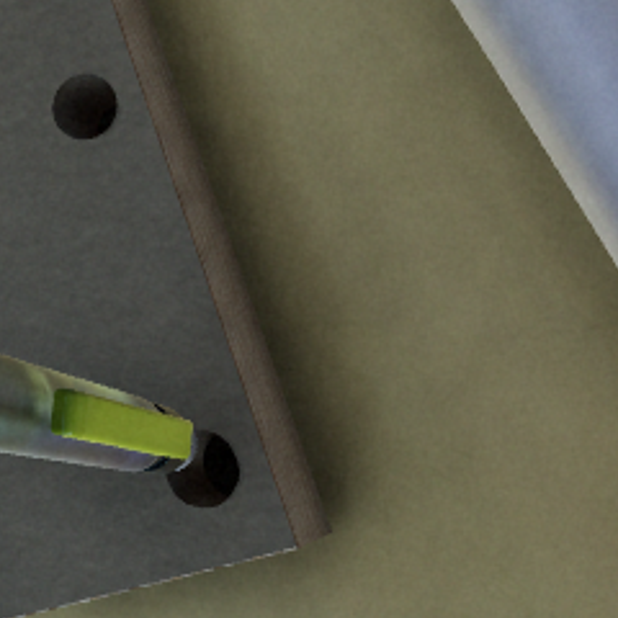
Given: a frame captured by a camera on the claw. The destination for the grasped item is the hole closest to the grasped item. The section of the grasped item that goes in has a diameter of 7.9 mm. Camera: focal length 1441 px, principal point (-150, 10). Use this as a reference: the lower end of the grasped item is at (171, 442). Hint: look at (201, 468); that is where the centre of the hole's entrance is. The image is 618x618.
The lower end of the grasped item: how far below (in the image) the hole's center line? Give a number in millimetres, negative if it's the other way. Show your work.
Leading end at (171, 442), hole at (201, 468)
Gap along the axis ≈ 8.5 mm
Pushed straight in, it lands at (188, 441)
Its miss has a component of 27.2 px up in the image
Scale that way ≈ 8.62 px/mm
Offset = 27.2 / 8.62 = 3.2 mm
So: -3.2

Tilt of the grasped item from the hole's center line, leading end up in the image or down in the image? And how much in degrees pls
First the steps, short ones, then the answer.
Leading end at (171, 442)
30 mm back along its center line: (91, 424)
If it were straight, that would be at (94, 450)
The difference has a component of 25.5 px up in the image
At about 10.51 px/mm, that's 25.5 / 10.51 = 2.4 mm
Its tail end leans asin(2.4 / 30) = 5° that way, so its leading end points down in the image
So: 5° down

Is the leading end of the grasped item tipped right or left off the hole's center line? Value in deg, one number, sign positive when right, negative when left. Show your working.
Leading end at (171, 442)
30 mm back along its center line: (91, 424)
If it were straight, that would be at (94, 450)
The difference has a component of 2.8 px left
At about 9.75 px/mm, that's 2.8 / 9.75 = 0.3 mm
Its tail end leans asin(0.3 / 30) = 1° that way, so its leading end points right
So: 1
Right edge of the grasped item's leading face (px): (198, 443)
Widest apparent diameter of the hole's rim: 80 px
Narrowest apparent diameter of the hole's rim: 72 px
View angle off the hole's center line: 13°
